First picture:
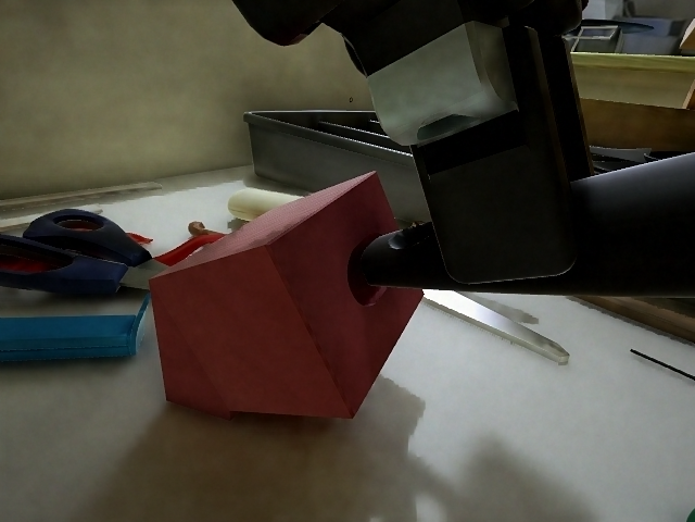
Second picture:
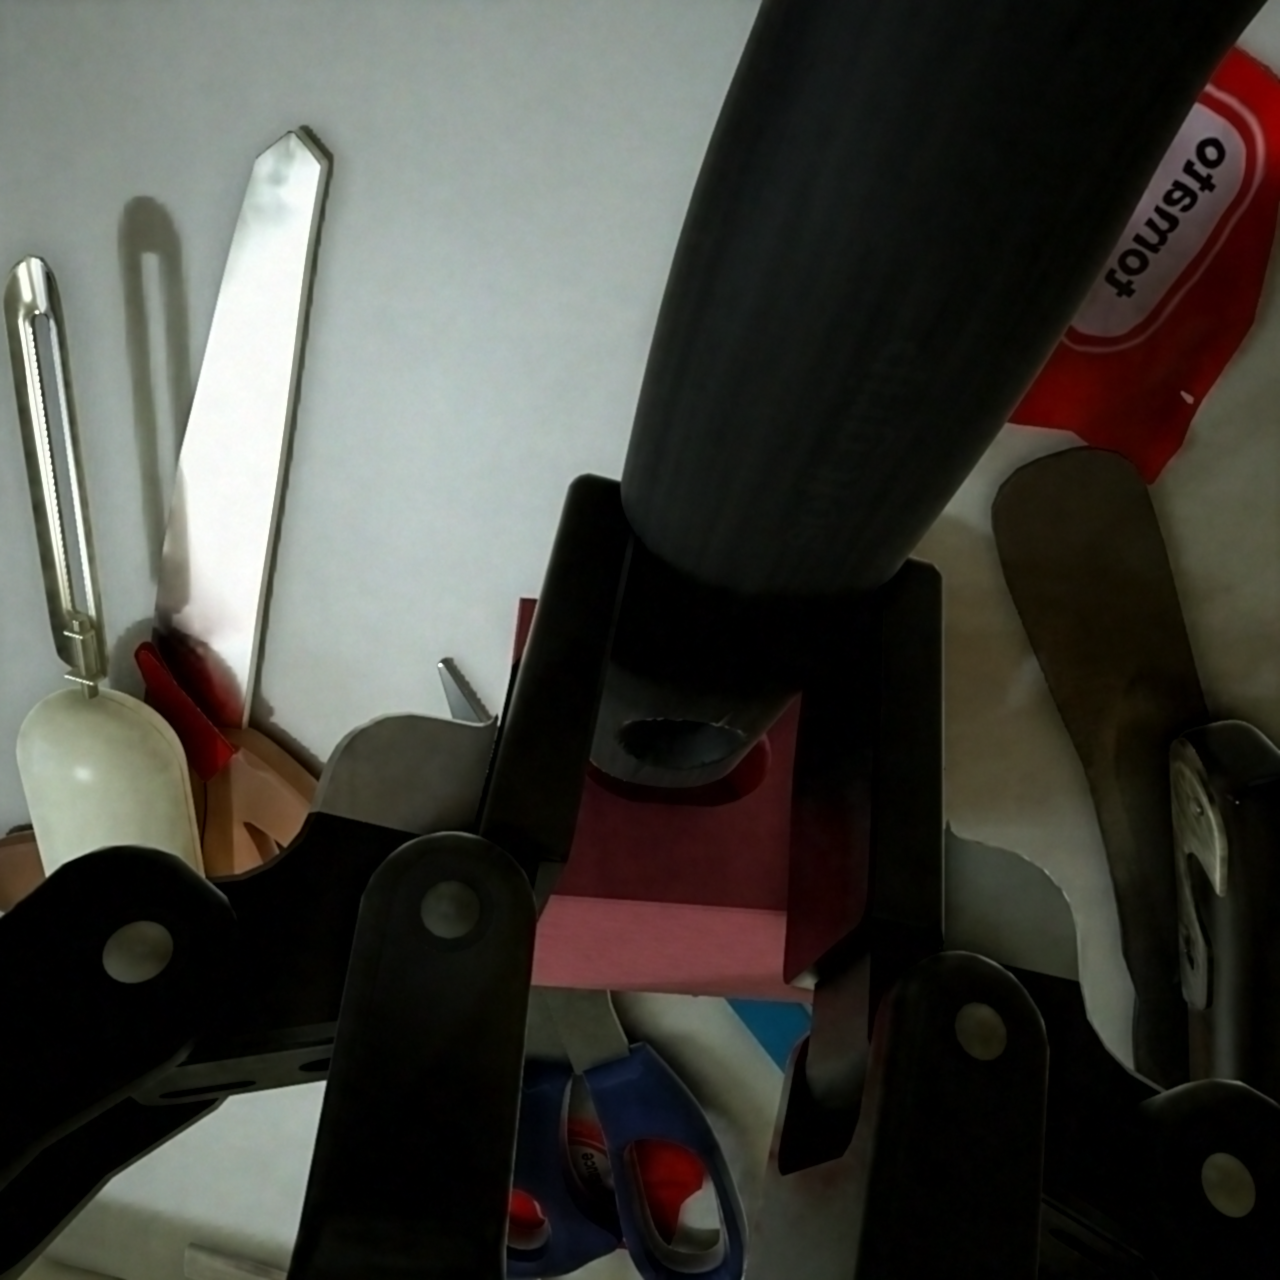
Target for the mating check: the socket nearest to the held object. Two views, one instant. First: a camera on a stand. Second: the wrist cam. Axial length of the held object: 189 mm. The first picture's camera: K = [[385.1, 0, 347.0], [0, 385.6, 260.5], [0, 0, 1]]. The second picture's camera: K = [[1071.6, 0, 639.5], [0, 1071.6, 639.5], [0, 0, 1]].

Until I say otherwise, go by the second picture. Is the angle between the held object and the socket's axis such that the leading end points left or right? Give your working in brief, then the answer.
Leading end at [656, 753]
50 mm back along its center line: [767, 505]
If it were straight, that would be at [710, 517]
The difference has a component of 53.3 px right
At about 11.03 px/mm, that's 53.3 / 11.03 = 4.8 mm
Its back end leans asin(4.8 / 50) = 6° that way, so its leading end points left
Answer: left
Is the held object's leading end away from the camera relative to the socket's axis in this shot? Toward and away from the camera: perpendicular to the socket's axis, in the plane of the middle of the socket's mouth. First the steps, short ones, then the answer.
The second picture: leading end at [656, 753], socket at [674, 748]
The first picture: leading end at [376, 259], socket at [372, 267]
Let g be the gap along the axis, d the offset away from the second picture's camera, and s the offset to the right in the second picture
s ≈ -2.1 mm
In the second picture it looks -1.2 mm out along the axis: 0.44 g + 0.9 d + 0.02 s = -1.2
In the first picture it looks 1.4 mm out along the axis: 0.86 g + 0.1 d - 0.51 s = 1.4
Solving: g = 0.6 mm, d = -1.6 mm
Answer: no
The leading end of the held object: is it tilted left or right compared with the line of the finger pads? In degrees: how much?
right, 1 degree
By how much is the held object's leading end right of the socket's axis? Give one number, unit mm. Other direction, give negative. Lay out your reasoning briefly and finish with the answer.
Leading end at [656, 753], socket at [674, 748]
Gap along the axis ≈ 0.5 mm
Pushed straight in, it lands at [655, 755]
Its miss has a component of 16.4 px left
Scale that way ≈ 7.67 px/mm
Offset = 16.4 / 7.67 = 2.1 mm
Answer: -2.1
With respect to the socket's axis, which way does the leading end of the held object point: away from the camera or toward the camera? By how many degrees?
toward, 4 degrees
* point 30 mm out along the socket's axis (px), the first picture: [487, 244]
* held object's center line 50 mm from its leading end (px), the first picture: [595, 233]
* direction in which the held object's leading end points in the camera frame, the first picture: [-0.77, 0.09, 0.64]
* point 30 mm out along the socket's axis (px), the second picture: [705, 627]
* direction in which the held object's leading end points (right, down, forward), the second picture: [-0.19, 0.54, 0.82]
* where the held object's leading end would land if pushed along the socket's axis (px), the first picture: [374, 259]
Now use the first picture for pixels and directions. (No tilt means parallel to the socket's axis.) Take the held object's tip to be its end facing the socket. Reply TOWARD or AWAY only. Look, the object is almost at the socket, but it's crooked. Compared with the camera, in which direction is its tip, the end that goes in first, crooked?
AWAY
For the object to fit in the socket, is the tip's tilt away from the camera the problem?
Yes
